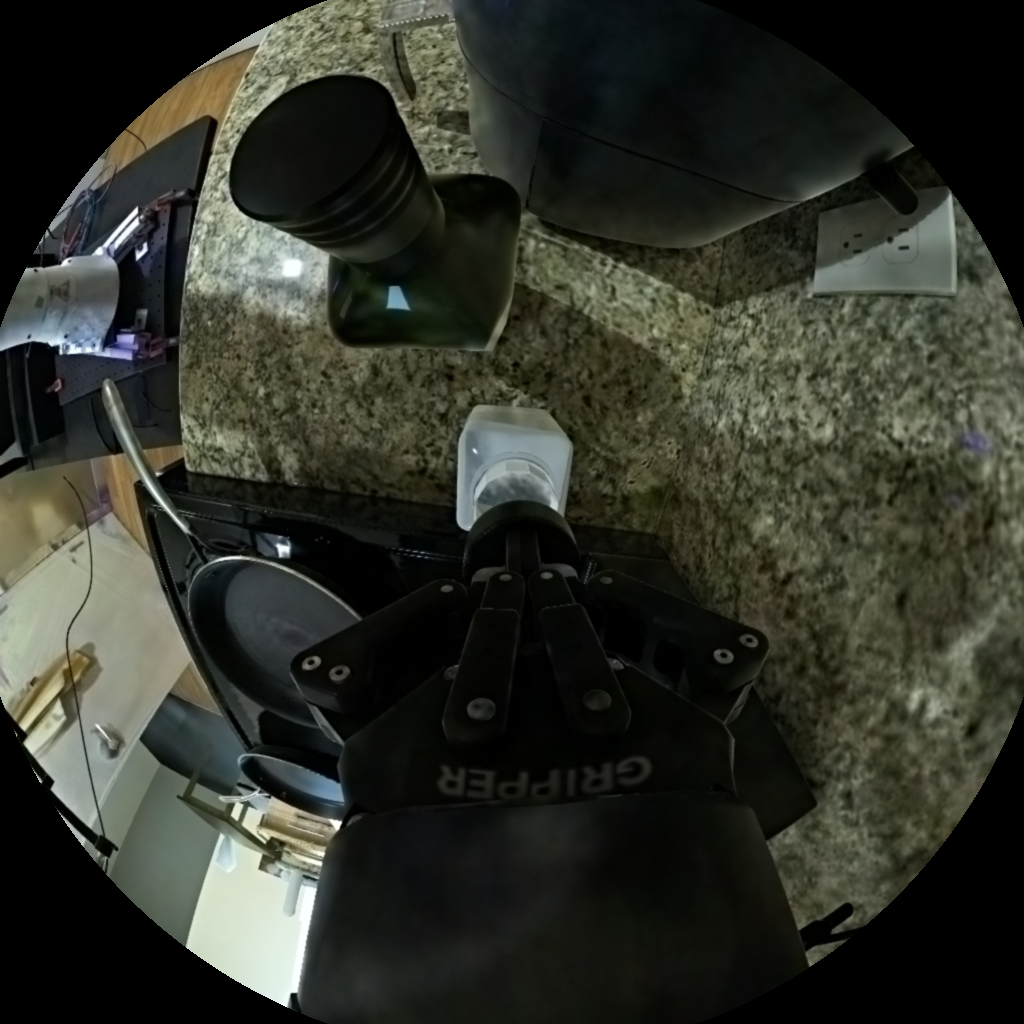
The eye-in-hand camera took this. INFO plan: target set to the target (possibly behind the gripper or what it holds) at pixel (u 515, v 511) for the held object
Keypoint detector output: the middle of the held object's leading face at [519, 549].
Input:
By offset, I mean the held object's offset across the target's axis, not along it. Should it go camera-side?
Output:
Yes.
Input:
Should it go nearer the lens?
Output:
Yes
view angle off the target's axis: 25 degrees
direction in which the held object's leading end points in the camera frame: [-0.05, -0.42, 0.91]
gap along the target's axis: 31 mm
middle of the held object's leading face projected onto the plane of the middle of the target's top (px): [517, 522]
